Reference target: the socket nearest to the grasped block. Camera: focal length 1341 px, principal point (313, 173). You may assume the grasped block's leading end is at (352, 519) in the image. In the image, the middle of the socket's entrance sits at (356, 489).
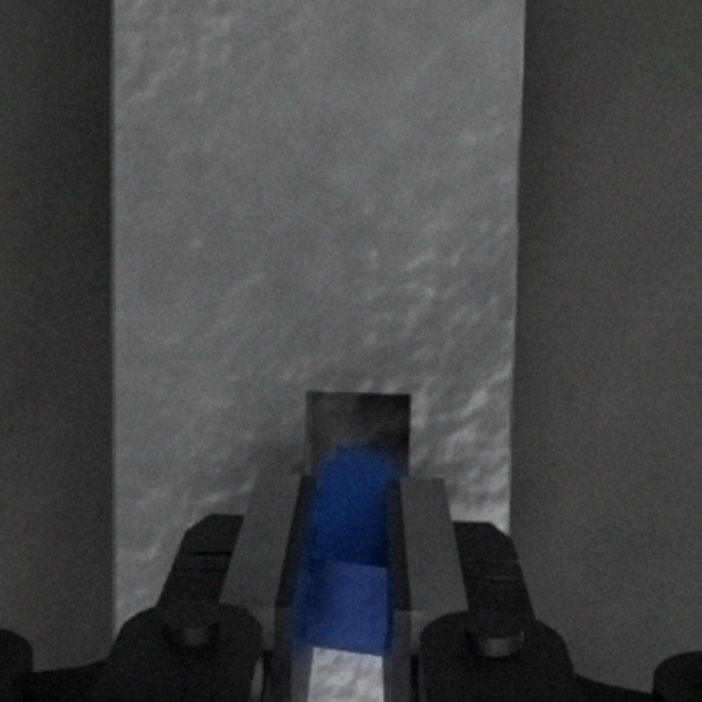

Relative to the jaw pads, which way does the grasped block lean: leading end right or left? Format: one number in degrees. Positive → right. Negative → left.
0
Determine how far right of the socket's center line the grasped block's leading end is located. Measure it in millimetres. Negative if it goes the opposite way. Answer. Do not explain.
-0.2
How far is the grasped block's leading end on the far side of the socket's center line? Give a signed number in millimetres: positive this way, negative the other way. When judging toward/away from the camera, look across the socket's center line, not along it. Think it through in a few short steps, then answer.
Leading end at (352, 519), socket at (356, 489)
Gap along the axis ≈ 0.6 mm
Pushed straight in, it lands at (352, 517)
Its miss has a component of 28.6 px away from the camera
Scale that way ≈ 7.85 px/mm
Offset = 28.6 / 7.85 = 3.6 mm
Answer: 3.6
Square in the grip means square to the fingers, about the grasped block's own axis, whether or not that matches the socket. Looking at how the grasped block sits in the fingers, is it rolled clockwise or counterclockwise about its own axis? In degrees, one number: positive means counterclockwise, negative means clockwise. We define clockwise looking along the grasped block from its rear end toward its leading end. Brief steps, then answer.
Across its leading end, its midline runs from (326, 515) to (378, 523)
Square in the fingers, that would run from (326, 518) to (379, 520)
So it's rolled about 7° clockwise
Answer: -7
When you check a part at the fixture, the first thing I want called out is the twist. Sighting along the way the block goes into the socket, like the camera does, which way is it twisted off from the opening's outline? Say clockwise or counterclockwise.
clockwise
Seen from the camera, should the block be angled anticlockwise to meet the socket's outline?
Yes
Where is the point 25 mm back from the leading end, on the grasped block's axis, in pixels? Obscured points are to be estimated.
(347, 605)
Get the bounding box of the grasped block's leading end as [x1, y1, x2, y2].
[316, 444, 389, 594]
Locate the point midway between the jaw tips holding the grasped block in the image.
(349, 582)
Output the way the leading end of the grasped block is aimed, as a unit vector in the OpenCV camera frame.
[0.05, -0.10, 0.99]
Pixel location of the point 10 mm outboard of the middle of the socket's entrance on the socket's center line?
(353, 519)
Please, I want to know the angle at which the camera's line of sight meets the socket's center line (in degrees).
20°
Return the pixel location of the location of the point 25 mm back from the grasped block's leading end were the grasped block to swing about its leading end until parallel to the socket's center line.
(344, 607)
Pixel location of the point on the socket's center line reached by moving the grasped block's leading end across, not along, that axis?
(356, 491)
